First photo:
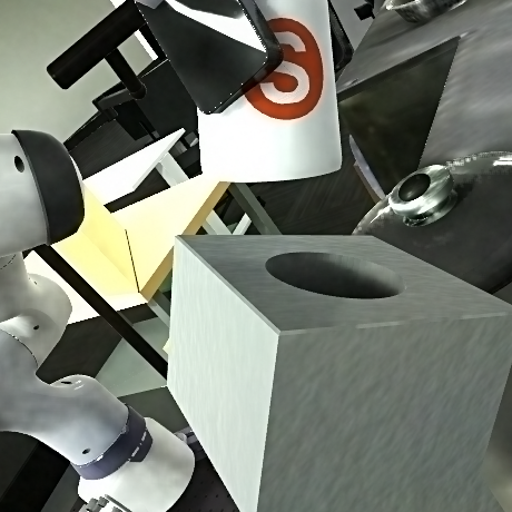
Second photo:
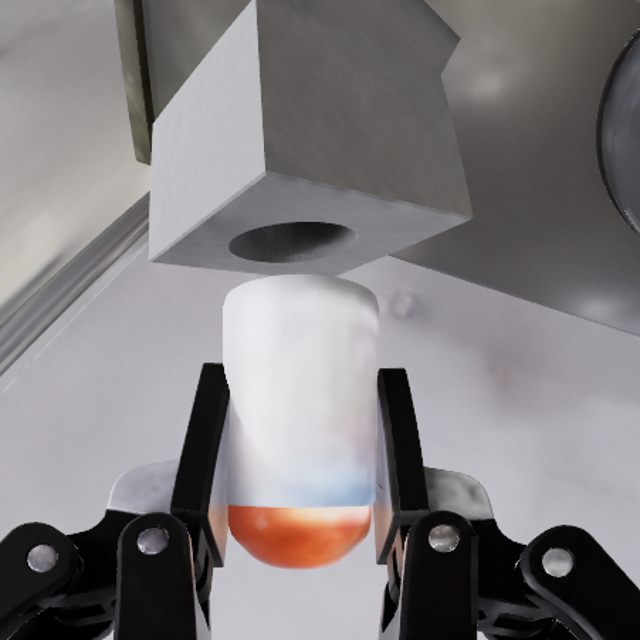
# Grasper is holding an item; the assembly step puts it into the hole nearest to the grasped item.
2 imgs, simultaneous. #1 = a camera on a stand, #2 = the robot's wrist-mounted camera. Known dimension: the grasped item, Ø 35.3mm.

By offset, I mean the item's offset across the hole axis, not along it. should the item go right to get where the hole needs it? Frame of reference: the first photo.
yes
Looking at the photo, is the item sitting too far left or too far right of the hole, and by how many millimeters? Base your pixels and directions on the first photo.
Too far left, 19.3 mm
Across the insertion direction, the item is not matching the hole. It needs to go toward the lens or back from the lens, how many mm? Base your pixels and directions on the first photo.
Toward the lens, 9.7 mm.
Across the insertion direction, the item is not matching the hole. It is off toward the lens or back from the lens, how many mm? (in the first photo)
Back from the lens, 9.7 mm.
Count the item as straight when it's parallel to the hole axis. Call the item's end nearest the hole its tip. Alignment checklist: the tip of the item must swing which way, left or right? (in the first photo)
left
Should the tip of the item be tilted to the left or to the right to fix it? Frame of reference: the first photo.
The tip should be tilted to the left.
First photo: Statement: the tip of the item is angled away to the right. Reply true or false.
true
